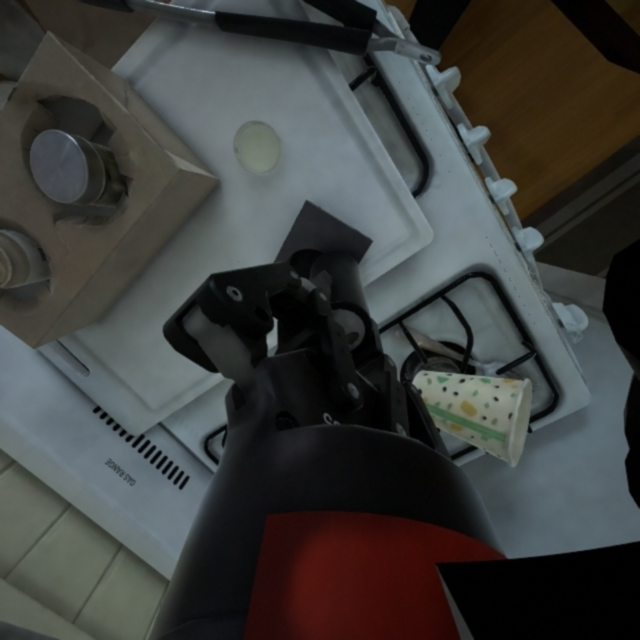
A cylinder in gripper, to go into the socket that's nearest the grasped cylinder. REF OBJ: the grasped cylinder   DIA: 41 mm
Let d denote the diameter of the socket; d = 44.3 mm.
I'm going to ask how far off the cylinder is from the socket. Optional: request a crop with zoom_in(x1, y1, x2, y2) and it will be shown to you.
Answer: zoom_in(280, 190, 470, 380)
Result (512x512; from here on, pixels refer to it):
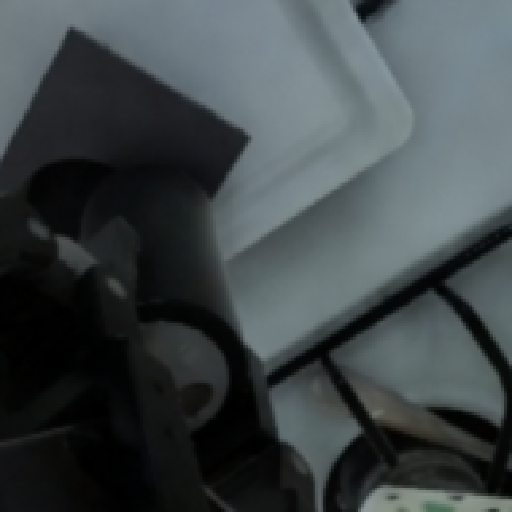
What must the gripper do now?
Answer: Swing the cylinder's tail end 9° up in the image, pivoting on its leading end. Shift the cylinder 22 mm left and 2 mm down in the image. Then push it straight in.
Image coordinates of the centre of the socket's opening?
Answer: [77, 230]
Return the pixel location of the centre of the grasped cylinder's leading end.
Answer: [148, 228]
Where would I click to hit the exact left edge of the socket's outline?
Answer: [7, 229]
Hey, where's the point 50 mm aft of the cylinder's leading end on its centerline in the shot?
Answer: [151, 297]
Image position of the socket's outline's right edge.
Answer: [148, 231]
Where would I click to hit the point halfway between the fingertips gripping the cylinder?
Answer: [159, 310]
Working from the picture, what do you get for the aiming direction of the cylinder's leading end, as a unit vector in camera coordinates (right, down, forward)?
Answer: [0.03, -0.48, 0.88]
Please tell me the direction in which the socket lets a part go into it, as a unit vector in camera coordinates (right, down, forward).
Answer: [0.05, -0.34, 0.94]
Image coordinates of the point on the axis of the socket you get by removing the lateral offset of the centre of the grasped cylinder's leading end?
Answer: [76, 233]
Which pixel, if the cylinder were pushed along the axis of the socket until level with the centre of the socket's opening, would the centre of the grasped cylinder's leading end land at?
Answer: [148, 225]
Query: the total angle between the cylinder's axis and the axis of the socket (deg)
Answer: 9°
